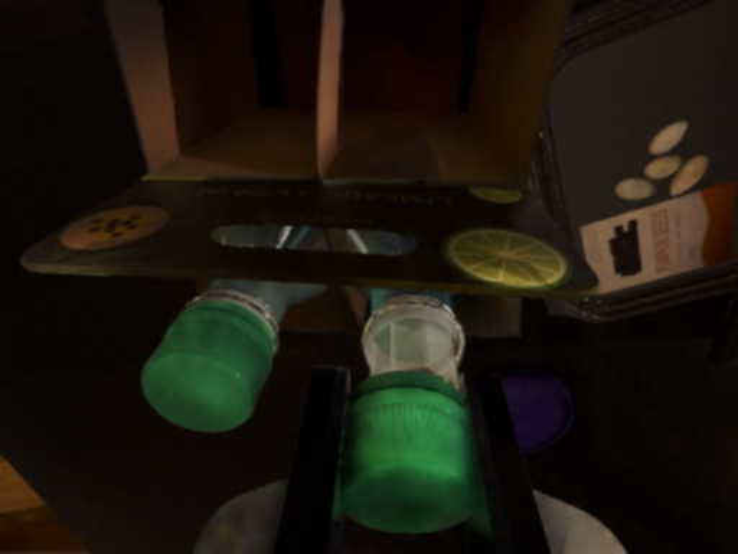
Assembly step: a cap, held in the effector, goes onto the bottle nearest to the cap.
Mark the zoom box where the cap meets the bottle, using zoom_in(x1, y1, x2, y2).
zoom_in(310, 320, 530, 540)
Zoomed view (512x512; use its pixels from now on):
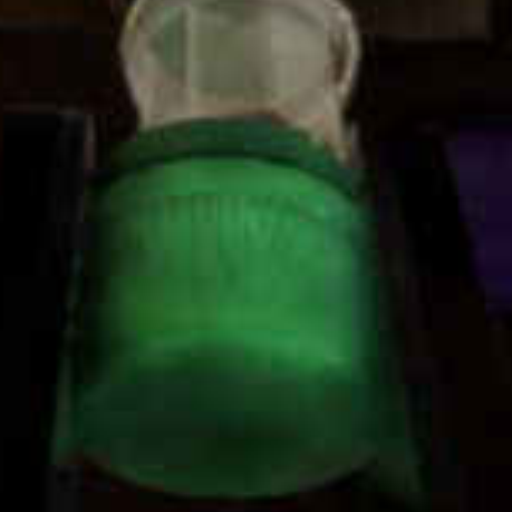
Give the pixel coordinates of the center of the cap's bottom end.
(219, 208)
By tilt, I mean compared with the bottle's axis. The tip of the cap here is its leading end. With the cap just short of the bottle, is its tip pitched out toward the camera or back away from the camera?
Out toward the camera
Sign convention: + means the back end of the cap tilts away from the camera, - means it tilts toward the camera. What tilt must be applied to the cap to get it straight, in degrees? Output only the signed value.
-5
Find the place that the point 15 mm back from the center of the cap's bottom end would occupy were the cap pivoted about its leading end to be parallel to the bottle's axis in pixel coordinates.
(223, 365)
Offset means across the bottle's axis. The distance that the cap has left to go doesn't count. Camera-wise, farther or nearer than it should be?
Nearer
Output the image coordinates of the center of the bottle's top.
(245, 179)
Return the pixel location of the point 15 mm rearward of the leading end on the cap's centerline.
(223, 376)
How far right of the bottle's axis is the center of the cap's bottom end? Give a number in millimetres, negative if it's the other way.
-2.5
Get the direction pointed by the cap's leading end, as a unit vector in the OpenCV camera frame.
[0.04, -0.60, 0.80]
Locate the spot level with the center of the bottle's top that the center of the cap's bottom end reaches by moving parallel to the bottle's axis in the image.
(218, 166)
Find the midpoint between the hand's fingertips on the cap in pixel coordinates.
(218, 181)
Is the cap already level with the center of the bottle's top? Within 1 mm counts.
No
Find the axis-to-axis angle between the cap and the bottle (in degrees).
5°
